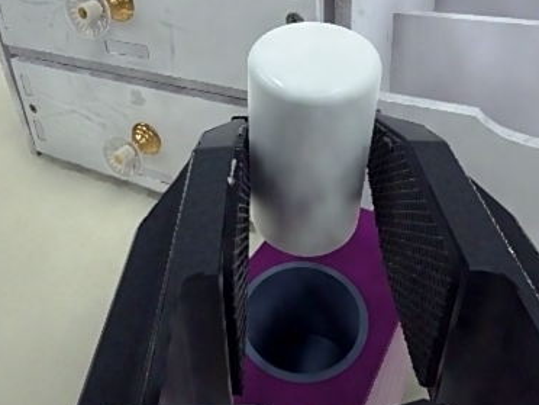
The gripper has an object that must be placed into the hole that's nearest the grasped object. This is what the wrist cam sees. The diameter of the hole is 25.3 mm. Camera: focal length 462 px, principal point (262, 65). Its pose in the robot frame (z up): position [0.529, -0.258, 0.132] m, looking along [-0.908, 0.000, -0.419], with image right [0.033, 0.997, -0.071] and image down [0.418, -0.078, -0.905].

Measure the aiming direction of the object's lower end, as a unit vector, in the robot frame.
[-0.20, -0.05, -0.98]
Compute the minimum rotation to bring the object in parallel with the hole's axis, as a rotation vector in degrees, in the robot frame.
[3, -11, 0]
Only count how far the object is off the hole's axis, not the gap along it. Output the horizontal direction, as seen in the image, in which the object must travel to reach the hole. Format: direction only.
left
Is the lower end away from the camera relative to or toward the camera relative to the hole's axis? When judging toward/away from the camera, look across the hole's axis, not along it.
away
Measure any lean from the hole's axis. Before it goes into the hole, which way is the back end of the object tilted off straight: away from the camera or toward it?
The back end is tilted 11.1° toward the camera.
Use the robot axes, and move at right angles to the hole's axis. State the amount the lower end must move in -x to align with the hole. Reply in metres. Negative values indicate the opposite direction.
-0.0117
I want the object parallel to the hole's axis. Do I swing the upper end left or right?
left
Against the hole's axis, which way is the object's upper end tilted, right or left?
right
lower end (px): (303, 208)
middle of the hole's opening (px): (301, 314)
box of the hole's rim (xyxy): [243, 266, 360, 373]
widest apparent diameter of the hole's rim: 117 px
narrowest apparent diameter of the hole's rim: 106 px
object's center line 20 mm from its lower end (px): (308, 145)
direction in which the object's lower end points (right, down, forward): [0.01, 0.81, 0.59]
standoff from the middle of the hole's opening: 0.0190 m
